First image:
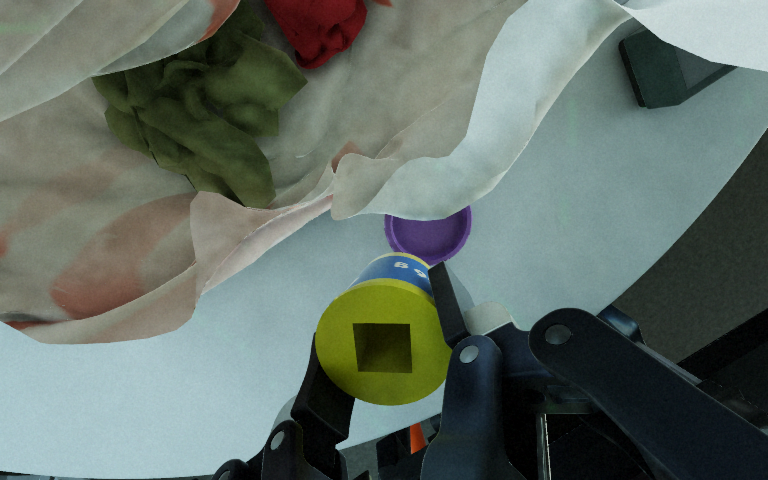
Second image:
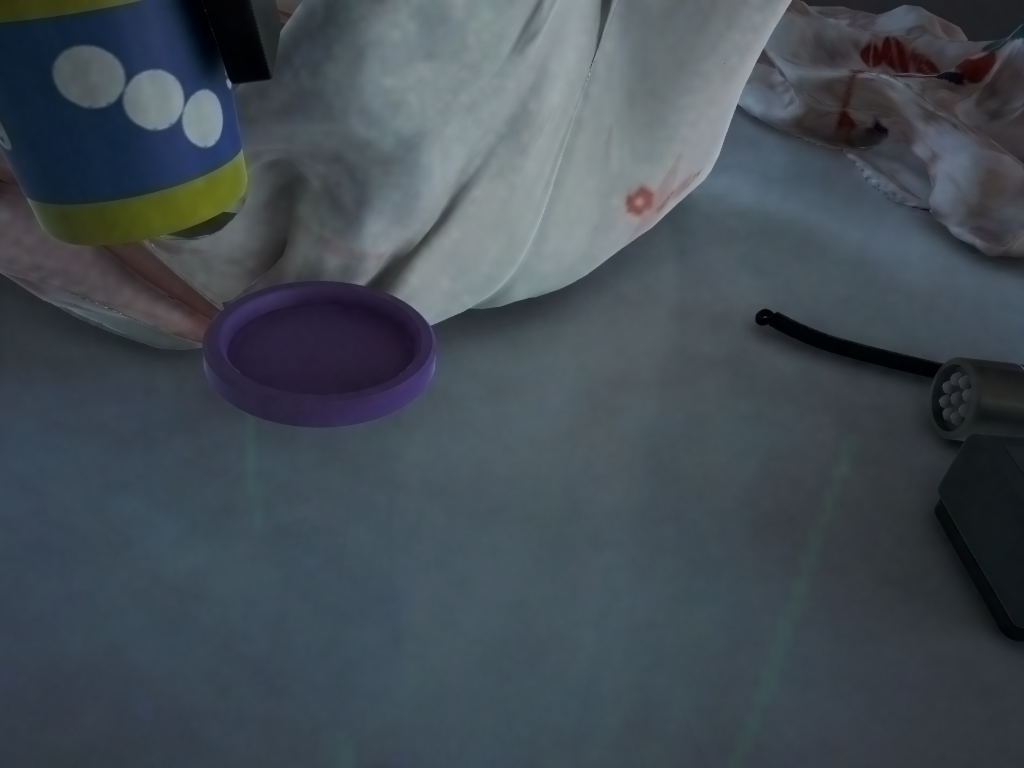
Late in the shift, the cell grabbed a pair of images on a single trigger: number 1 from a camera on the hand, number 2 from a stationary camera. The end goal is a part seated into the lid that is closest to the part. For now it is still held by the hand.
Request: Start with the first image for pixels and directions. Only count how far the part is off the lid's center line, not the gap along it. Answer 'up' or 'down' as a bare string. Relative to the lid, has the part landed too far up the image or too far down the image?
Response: down
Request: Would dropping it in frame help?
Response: No
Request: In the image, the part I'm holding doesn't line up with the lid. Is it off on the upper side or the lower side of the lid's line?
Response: lower
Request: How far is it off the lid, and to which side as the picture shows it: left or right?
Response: 21.5 mm to the left
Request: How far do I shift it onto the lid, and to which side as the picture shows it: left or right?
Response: 21.5 mm to the right
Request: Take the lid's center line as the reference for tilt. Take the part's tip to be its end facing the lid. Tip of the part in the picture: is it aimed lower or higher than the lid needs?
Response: higher
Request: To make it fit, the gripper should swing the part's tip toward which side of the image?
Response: Left
